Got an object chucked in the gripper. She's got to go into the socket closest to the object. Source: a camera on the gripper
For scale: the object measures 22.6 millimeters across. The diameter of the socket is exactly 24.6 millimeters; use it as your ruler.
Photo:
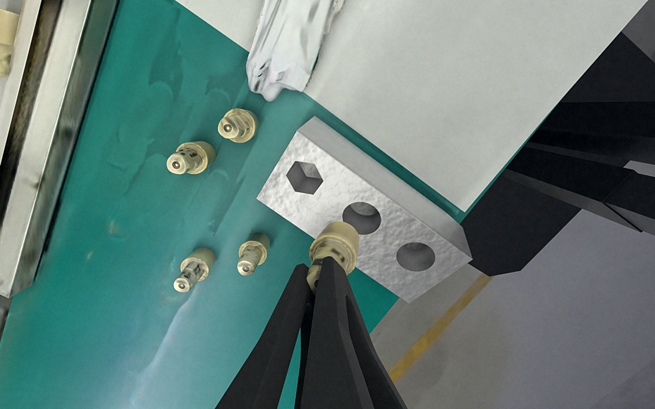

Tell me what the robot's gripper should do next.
Swing the object's back end 3 deg right and 8 deg away from the camera, pivoting on its leading end. Shift the object 8.3 mm right and 5.8 mm away from the camera. Then guide it straight in.
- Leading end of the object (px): [340, 238]
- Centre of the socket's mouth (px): [361, 218]
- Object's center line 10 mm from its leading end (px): [336, 247]
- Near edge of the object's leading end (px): [345, 221]
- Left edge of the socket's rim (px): [342, 213]
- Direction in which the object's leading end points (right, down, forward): [0.24, -0.34, 0.91]
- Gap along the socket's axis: 32.9 mm
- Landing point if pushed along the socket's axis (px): [350, 207]
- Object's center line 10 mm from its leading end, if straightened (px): [336, 250]
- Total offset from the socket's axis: 10.1 mm
